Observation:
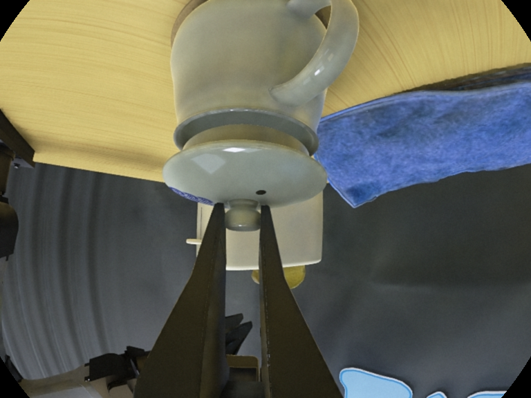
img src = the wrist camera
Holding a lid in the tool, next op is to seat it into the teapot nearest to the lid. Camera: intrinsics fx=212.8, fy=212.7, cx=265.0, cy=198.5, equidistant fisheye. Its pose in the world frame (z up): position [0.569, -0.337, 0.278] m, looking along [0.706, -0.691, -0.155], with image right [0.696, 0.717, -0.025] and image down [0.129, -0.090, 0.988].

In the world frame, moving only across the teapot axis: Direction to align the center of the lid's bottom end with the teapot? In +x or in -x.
+x
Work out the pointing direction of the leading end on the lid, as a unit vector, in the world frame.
[0.09, -0.12, -0.99]
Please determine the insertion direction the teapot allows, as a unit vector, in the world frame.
[0.00, 0.00, -1.00]
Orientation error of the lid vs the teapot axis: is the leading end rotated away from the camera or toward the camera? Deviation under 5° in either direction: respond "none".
Away
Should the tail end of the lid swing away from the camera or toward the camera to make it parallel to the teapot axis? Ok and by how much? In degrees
9° away
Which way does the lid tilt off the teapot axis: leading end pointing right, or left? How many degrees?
0°
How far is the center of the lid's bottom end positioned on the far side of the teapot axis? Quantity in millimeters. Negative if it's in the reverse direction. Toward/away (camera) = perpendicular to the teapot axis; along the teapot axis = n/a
-2.8
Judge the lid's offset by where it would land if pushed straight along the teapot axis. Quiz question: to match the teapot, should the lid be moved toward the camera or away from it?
Away from it
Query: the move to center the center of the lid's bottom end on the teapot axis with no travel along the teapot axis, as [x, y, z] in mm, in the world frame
[1.6, -2.3, 0.0]
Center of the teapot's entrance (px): [245, 148]
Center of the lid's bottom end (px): [245, 160]
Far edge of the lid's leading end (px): [244, 183]
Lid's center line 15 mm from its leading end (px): [243, 195]
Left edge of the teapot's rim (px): [179, 146]
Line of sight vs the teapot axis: 68°
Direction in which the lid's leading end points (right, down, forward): [0.01, -0.95, 0.30]
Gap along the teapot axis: 6.6 mm
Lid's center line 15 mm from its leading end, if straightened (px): [243, 197]
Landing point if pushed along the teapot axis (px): [246, 145]
